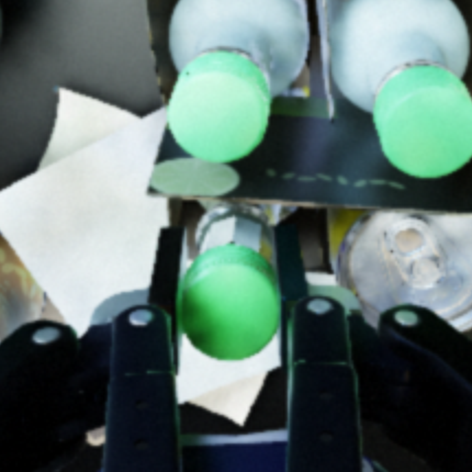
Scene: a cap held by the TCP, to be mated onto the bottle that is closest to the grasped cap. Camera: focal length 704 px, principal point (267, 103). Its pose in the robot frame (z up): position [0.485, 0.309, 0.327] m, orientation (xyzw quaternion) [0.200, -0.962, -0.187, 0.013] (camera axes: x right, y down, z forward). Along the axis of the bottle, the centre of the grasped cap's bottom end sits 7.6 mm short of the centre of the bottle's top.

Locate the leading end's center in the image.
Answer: (230, 289)

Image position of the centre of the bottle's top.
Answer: (232, 273)

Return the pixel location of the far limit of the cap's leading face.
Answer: (223, 335)

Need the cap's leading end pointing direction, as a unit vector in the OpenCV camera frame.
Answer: [-0.06, -0.09, 0.99]

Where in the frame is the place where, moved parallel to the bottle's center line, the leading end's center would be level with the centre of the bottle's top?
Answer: (232, 273)

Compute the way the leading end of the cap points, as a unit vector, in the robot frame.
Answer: [-0.01, 0.30, -0.95]

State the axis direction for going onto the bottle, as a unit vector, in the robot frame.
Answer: [0.00, 0.00, -1.00]

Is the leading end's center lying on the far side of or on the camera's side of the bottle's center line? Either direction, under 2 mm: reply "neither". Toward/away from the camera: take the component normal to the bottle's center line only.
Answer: neither

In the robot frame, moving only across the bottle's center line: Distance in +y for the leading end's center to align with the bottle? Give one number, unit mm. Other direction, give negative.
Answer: 0.1

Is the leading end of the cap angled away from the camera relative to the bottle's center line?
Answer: yes

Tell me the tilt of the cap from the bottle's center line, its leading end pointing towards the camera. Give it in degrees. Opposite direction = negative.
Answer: -17.2

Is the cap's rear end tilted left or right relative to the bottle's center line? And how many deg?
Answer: right, 3.8 degrees

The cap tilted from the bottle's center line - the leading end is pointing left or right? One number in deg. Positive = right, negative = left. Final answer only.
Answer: -3.8

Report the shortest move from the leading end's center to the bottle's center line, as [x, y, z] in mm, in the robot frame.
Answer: [0.1, 0.1, 0.0]

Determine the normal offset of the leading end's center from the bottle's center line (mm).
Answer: 0.1 mm
